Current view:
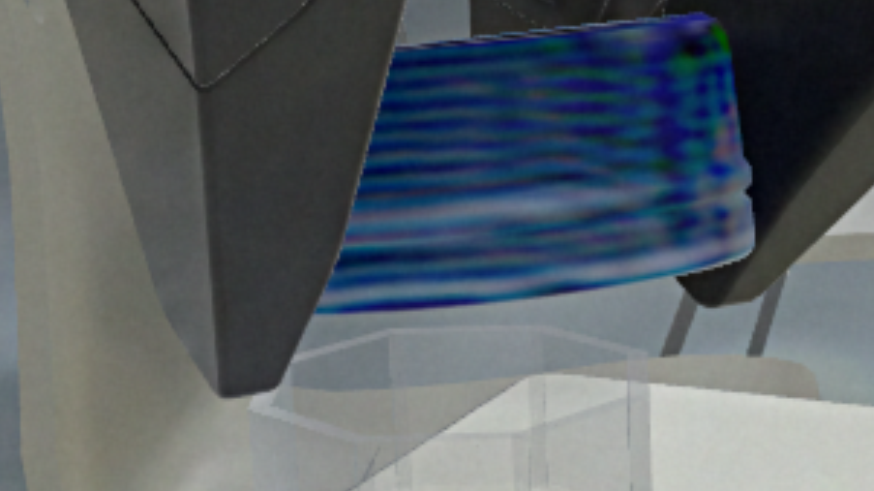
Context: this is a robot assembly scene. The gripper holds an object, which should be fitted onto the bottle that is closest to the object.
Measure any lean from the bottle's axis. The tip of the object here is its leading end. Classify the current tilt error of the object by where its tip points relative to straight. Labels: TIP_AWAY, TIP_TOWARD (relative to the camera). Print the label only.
TIP_TOWARD
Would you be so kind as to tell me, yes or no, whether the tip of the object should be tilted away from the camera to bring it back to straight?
Yes
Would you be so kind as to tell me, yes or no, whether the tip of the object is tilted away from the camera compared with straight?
No
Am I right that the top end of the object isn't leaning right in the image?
Yes
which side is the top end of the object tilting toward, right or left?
left
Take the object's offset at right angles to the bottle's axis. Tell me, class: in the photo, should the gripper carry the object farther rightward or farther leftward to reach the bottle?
It should carry it farther leftward.
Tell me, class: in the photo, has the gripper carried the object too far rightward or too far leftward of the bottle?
It has carried it too far rightward.
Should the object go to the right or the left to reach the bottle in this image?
The left
